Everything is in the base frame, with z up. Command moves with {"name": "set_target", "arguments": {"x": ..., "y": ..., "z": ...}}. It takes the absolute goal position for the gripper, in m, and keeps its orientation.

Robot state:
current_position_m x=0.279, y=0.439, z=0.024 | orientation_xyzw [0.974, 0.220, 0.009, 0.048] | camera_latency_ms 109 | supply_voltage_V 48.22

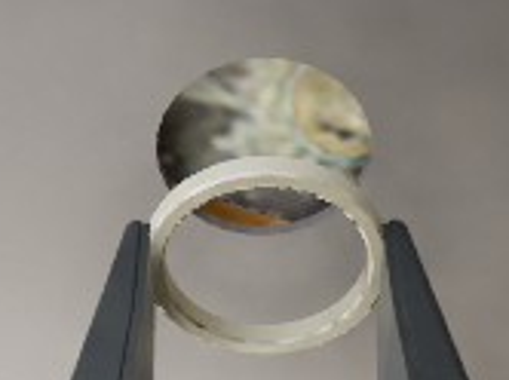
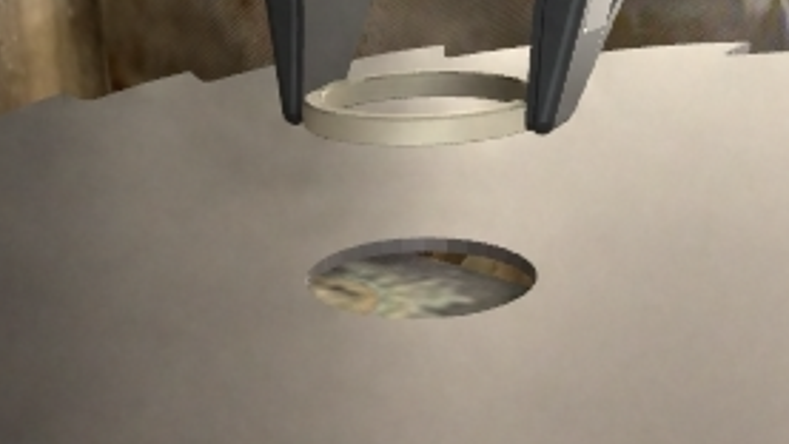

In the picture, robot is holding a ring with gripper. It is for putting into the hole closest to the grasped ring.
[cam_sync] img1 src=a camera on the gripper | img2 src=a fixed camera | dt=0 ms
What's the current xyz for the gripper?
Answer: x=0.279, y=0.439, z=0.024
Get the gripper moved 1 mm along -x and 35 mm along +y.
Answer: {"name": "set_target", "arguments": {"x": 0.278, "y": 0.474, "z": 0.024}}
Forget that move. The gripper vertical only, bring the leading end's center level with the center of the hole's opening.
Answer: {"name": "set_target", "arguments": {"x": 0.279, "y": 0.439, "z": 0.002}}
